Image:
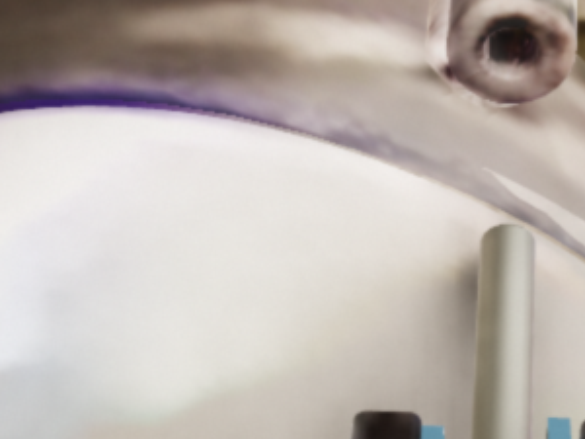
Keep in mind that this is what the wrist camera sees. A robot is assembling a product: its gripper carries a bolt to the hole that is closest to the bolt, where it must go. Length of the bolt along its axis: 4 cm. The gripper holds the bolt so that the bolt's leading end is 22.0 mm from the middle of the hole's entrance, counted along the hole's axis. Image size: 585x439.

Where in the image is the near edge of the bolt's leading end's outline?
[509, 220]
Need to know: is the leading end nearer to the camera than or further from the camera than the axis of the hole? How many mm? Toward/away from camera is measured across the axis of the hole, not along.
8.5 mm further
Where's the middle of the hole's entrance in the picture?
[510, 53]
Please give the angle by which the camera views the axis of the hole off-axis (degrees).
35
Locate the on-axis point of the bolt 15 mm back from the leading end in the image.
[504, 349]
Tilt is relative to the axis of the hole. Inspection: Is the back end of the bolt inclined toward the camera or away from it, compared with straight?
The back end is inclined 7° away from the camera.
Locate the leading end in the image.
[508, 238]
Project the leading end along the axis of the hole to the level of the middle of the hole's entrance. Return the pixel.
[517, 114]
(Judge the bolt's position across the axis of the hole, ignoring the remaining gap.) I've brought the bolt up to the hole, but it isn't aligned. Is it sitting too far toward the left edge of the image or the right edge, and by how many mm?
The right edge, 1.3 mm
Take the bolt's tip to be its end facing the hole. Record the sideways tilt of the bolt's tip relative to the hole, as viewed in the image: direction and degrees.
Left, 2°
